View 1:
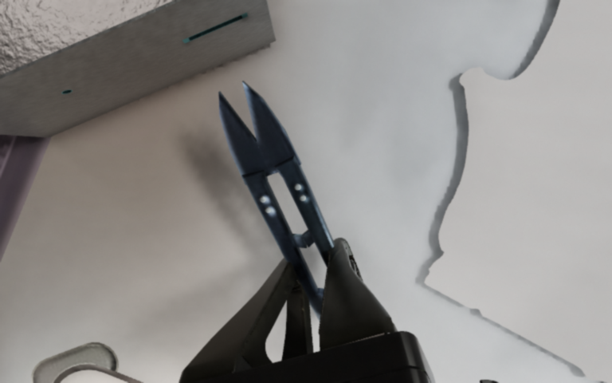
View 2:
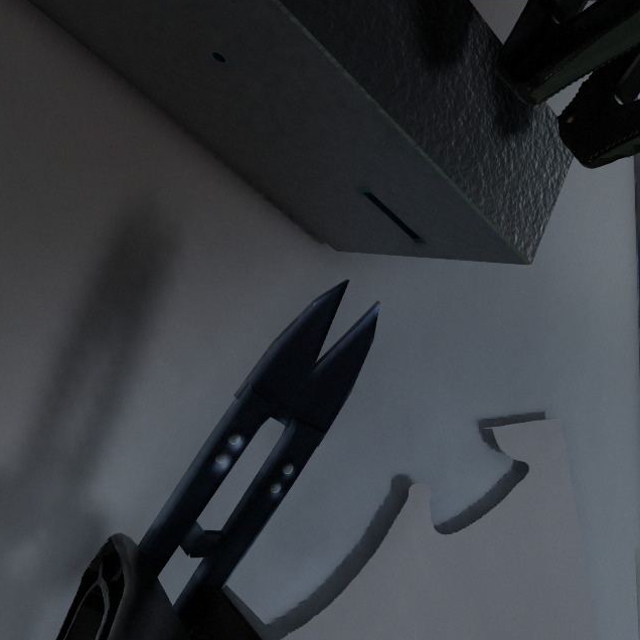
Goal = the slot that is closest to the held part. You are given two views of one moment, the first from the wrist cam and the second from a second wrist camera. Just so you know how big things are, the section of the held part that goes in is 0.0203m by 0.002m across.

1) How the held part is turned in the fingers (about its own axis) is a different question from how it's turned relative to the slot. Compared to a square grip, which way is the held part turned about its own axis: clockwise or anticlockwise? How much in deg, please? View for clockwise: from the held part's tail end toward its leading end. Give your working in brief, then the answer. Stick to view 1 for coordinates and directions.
Across its leading end, its midline runs from [217, 92] to [244, 80]
Square in the fingers, that would run from [217, 92] to [244, 79]
So it's rolled about 1° anticlockwise
=> 1 degree anticlockwise

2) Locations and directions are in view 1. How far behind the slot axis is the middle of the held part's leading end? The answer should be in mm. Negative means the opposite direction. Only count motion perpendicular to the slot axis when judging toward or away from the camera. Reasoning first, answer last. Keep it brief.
View 1: leading end at [230, 86], slot at [215, 28]
View 2: leading end at [363, 290], slot at [392, 216]
Let g be the gap along the axis, d the offset away from view 1's camera, and s the offset to the right in view 1
s ≈ -3.0 mm
In view 1 it looks 19.3 mm out along the axis: 0.93 g + 0.35 d = 19.3
In view 2 it looks 1.4 mm across the axis (right is positive): -0.7 d + 0.71 s = 1.4
Solving: g = 22.7 mm, d = -5.0 mm
=> -5.0

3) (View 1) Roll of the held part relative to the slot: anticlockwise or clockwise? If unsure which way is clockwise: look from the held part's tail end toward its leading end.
anticlockwise

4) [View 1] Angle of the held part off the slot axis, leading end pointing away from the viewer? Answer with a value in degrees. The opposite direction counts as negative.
-14

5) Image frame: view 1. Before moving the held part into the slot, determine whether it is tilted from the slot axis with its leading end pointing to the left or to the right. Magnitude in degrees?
3 degrees left

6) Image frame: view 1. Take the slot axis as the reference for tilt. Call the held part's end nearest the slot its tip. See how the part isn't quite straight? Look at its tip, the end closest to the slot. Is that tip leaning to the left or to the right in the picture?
Left
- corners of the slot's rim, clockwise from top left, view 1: [187, 38], [241, 15], [242, 18], [190, 40]
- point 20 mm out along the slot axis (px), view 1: [237, 79]
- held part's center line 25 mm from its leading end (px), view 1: [260, 148]
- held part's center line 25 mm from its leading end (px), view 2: [304, 379]
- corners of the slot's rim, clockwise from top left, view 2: [362, 192], [370, 192], [420, 238], [412, 238]
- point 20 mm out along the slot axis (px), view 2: [359, 284]
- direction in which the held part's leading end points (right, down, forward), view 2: [0.55, -0.83, 0.11]
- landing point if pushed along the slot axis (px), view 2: [401, 210]
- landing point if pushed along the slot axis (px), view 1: [205, 25]

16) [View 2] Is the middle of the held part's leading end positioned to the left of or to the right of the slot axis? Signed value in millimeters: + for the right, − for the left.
1.5

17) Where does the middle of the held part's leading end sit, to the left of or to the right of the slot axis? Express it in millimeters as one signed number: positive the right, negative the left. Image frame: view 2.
1.5
